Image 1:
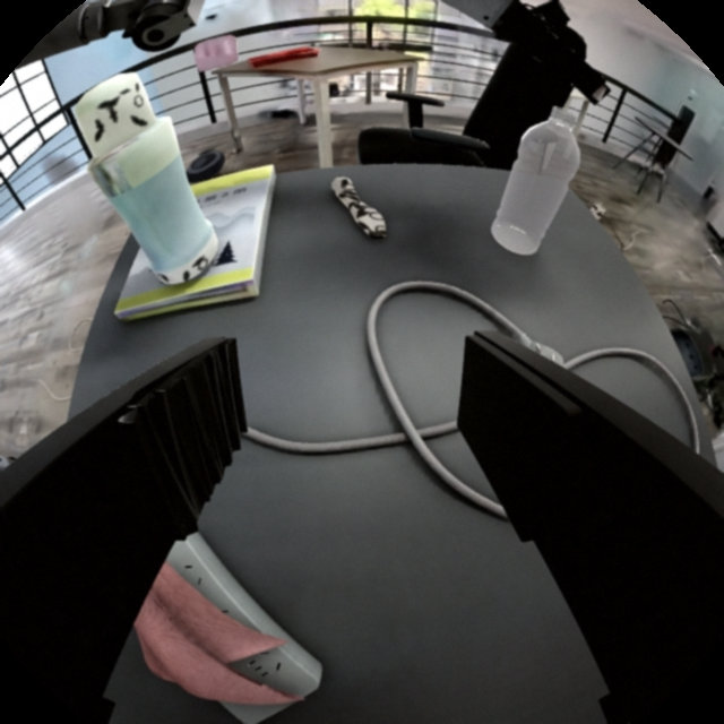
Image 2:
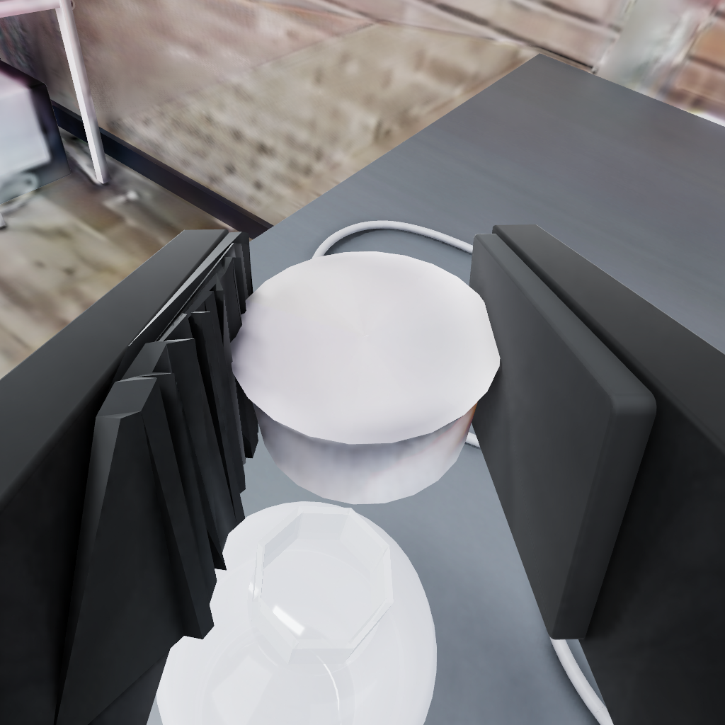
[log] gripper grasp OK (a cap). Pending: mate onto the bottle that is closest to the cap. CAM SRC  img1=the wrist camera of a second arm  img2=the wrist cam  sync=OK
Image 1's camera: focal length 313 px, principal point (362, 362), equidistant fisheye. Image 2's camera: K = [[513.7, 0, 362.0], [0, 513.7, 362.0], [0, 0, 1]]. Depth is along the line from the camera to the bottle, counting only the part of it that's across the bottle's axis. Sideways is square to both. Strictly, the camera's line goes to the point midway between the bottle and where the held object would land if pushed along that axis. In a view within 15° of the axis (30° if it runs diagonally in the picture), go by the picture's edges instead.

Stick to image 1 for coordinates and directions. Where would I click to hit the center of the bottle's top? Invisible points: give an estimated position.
(565, 111)

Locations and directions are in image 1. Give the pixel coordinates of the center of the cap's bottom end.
(585, 92)

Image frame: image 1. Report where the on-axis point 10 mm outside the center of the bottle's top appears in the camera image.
(567, 103)

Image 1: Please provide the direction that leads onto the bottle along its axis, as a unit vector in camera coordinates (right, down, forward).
[0.00, 0.46, 0.89]

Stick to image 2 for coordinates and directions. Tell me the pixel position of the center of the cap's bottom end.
(364, 409)

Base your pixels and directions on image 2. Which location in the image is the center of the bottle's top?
(324, 571)

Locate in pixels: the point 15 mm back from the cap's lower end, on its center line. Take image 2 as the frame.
(364, 339)

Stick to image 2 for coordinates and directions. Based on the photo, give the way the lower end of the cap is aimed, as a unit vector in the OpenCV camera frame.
[0.00, 0.67, 0.74]

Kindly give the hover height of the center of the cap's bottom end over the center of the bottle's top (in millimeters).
31.0 mm

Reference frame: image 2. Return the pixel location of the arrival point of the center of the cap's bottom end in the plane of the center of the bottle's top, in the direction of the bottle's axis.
(337, 497)

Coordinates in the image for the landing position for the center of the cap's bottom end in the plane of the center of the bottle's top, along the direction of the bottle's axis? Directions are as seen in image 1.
(576, 117)

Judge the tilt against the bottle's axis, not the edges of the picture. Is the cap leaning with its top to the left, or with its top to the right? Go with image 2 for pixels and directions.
Top to the left

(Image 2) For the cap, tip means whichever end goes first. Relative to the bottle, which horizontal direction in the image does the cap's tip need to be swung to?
Left

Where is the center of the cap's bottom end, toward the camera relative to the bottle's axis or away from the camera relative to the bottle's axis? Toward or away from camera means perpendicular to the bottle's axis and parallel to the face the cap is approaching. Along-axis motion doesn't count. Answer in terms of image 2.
away

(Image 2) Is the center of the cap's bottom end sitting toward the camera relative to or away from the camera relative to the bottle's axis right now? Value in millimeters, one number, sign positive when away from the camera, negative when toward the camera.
14.3

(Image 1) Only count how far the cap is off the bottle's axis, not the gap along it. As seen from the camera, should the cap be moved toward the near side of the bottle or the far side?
far

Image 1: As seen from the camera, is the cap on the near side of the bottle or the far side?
near
